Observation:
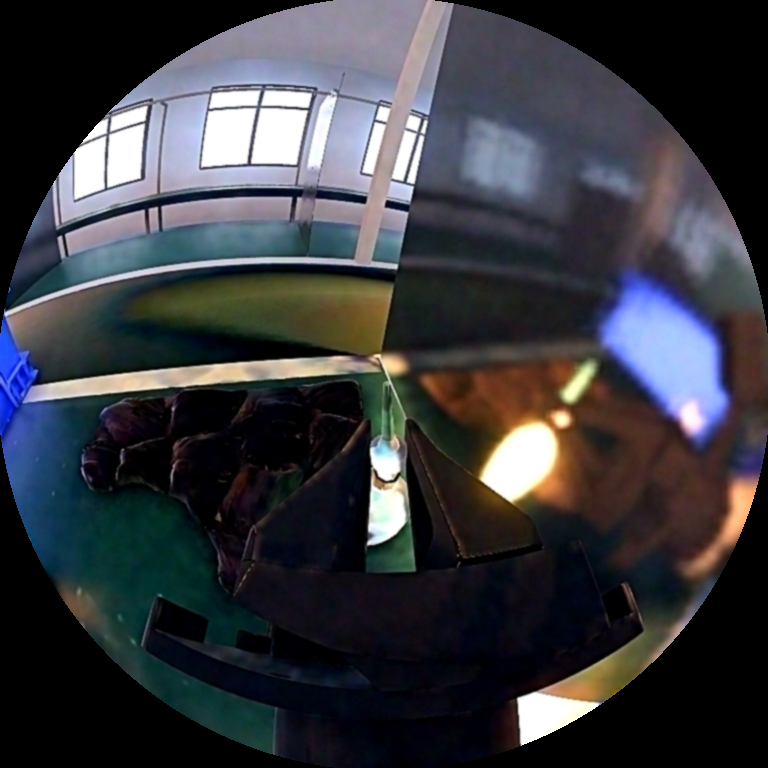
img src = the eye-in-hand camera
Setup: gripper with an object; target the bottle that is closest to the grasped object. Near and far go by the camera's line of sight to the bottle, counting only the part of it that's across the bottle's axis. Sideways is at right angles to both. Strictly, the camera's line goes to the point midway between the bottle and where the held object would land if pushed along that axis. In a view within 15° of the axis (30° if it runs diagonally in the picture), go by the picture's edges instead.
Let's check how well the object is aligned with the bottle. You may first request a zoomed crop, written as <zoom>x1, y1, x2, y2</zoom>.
<zoom>320, 380, 450, 510</zoom>
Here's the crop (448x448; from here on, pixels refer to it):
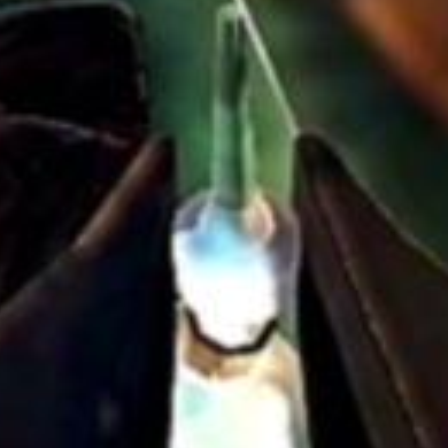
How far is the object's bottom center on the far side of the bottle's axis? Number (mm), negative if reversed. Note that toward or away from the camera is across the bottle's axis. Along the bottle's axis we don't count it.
4.6
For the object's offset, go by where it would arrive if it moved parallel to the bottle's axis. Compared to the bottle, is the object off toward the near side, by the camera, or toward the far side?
Toward the far side, 4.6 mm.
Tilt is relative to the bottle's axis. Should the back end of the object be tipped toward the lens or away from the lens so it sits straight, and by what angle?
Away from the lens, 6.4°
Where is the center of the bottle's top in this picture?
(231, 315)
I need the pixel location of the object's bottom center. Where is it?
(237, 274)
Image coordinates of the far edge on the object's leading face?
(259, 225)
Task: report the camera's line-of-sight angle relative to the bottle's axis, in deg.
31.2
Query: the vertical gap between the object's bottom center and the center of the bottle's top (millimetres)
2.3
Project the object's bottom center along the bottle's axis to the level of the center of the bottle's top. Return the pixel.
(232, 282)
